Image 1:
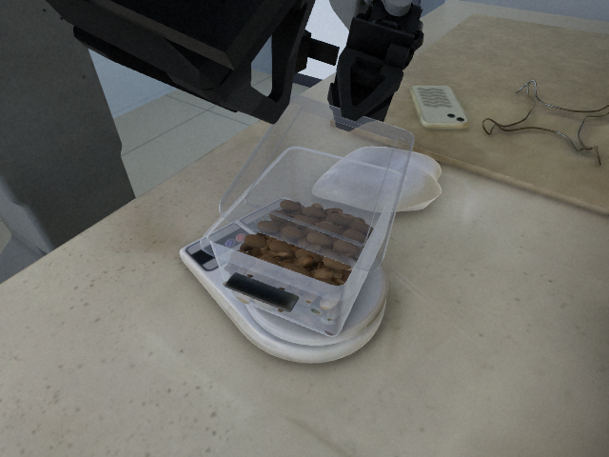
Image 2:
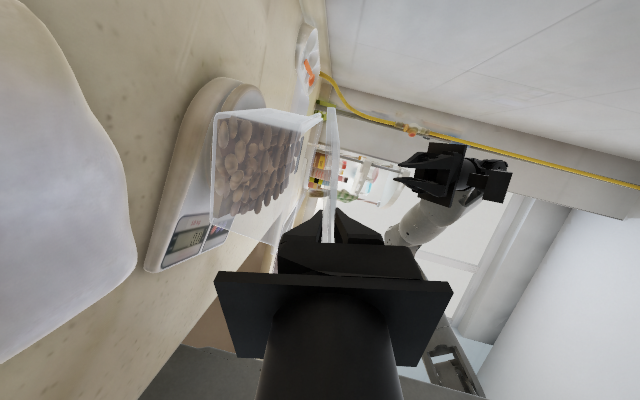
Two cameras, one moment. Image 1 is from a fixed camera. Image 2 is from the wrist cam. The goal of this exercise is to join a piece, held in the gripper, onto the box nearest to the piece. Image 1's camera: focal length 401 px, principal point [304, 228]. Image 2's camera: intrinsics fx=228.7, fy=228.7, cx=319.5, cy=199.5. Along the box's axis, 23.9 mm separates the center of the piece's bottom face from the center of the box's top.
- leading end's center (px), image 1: [326, 173]
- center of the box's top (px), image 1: [312, 202]
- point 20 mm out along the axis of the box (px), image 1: [312, 184]
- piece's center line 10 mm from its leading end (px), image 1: [329, 165]
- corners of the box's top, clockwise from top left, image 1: [291, 144], [404, 172], [344, 292], [201, 240]
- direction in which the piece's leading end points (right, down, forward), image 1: [-0.14, 0.61, 0.78]
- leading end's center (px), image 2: [324, 177]
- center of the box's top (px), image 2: [304, 174]
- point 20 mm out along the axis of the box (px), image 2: [320, 178]
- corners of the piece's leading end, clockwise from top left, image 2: [327, 105], [323, 191], [320, 273], [325, 145]
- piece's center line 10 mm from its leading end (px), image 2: [333, 177]
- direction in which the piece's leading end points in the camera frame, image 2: [-1.00, -0.04, 0.02]
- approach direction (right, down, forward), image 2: [-0.97, -0.26, 0.01]
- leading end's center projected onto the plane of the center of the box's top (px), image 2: [303, 172]
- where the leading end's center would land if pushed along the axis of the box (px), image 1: [325, 196]
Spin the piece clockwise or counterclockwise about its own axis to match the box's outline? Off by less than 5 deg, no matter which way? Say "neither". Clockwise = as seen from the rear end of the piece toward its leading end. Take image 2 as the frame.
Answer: clockwise
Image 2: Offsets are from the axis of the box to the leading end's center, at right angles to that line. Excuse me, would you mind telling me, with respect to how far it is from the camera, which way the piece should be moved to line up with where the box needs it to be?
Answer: Farther from the camera
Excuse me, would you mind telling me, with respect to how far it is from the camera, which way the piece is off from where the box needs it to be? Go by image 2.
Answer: Too near the camera
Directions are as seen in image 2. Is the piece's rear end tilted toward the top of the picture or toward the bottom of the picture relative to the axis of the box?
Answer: up
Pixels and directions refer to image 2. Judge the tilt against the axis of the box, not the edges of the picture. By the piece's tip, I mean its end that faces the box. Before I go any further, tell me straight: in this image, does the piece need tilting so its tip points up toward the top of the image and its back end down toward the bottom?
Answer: Yes
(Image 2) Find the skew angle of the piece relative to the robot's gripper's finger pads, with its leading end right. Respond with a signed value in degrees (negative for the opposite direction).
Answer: -89.8
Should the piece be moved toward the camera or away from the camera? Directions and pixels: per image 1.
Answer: toward the camera
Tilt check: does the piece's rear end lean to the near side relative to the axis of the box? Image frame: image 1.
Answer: yes
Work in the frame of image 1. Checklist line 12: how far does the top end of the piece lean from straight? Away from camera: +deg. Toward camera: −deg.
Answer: -9.0°
